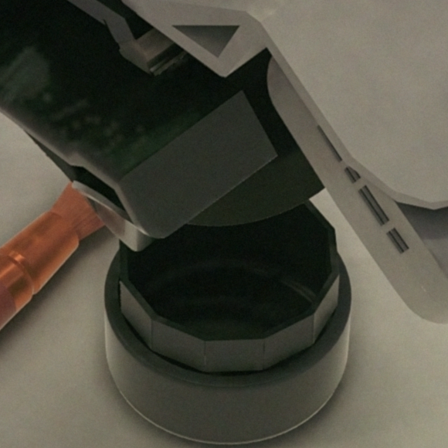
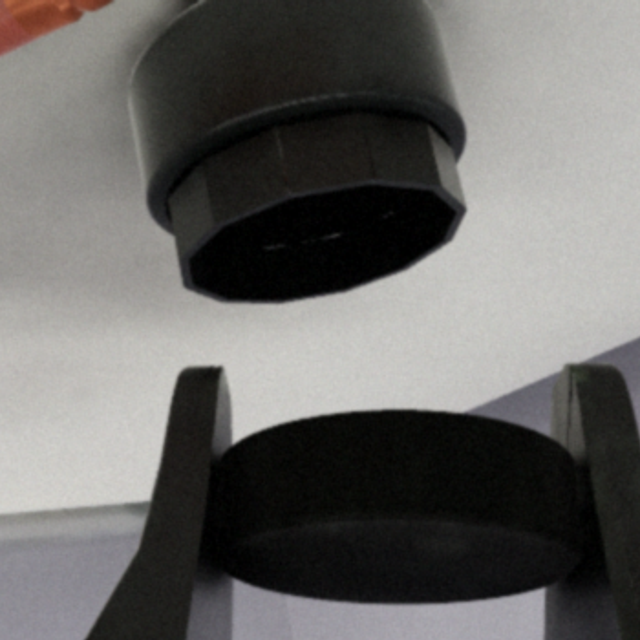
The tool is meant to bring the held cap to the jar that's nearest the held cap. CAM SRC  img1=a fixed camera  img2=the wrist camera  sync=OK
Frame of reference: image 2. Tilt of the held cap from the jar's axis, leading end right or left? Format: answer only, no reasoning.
right

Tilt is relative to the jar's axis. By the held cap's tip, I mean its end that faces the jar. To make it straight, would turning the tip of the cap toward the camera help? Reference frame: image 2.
Yes

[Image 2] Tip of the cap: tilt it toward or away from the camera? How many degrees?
Toward, 11°

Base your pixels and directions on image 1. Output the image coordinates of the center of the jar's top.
[228, 254]

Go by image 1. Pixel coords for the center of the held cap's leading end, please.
[244, 124]

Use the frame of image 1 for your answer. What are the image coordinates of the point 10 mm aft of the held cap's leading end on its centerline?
[230, 85]

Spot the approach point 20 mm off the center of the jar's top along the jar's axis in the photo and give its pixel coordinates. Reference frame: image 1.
[229, 182]

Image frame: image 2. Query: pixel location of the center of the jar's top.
[320, 249]

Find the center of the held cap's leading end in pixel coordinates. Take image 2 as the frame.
[391, 473]

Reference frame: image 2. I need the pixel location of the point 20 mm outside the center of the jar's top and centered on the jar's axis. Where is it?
[349, 383]

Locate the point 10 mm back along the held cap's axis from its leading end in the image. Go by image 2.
[392, 545]

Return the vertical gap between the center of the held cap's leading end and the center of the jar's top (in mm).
34

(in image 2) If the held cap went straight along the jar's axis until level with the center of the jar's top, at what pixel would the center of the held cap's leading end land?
[342, 245]

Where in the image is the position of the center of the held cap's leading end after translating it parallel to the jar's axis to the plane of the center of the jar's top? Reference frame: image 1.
[241, 246]
